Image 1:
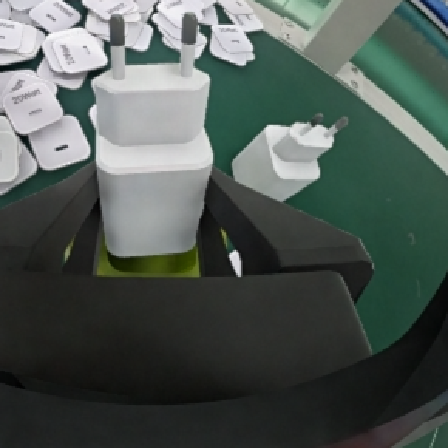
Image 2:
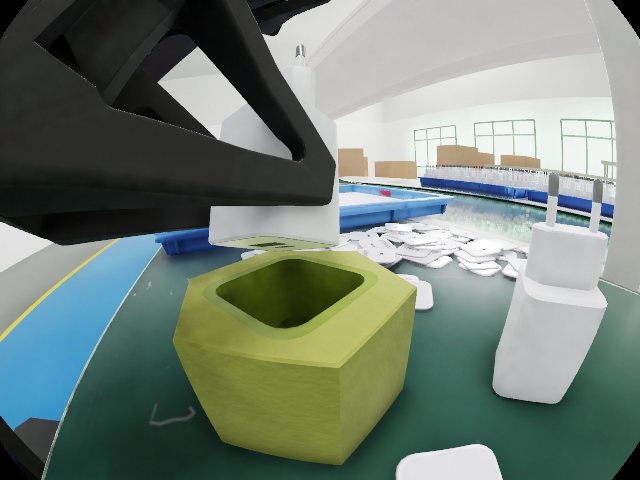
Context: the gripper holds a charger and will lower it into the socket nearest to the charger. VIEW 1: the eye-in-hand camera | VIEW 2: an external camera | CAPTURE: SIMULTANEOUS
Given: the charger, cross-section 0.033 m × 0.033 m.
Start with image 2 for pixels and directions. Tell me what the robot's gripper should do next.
Swing the charger's tail end 7° to the left and 23° nearer to the camera, pivoting on its leading end. Turn it 2° clockwise, as seen from its tail end. Move the charger 3.4 mm to the right and 3.9 mm nearer to the camera. Then guide it straight in.
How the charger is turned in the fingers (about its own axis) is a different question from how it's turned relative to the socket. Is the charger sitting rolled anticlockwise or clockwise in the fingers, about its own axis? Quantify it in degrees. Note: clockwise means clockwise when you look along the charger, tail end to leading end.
6° anticlockwise
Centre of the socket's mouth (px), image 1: [152, 228]
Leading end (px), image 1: [148, 219]
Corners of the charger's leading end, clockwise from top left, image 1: [104, 190], [183, 185], [197, 252], [106, 259]
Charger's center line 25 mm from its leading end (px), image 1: [149, 174]
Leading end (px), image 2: [273, 245]
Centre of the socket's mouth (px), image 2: [288, 284]
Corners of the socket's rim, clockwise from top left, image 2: [207, 289], [290, 256], [372, 276], [285, 335]
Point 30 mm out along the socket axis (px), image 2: [279, 187]
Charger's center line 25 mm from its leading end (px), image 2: [276, 170]
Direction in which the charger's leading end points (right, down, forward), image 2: [0.00, 0.99, -0.13]
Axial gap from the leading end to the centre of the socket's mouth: 11.9 mm
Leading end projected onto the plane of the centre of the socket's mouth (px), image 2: [277, 280]
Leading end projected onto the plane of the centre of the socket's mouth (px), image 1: [140, 228]
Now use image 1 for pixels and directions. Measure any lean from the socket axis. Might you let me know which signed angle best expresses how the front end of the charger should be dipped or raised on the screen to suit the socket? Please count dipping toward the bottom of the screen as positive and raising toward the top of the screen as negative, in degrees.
-20°
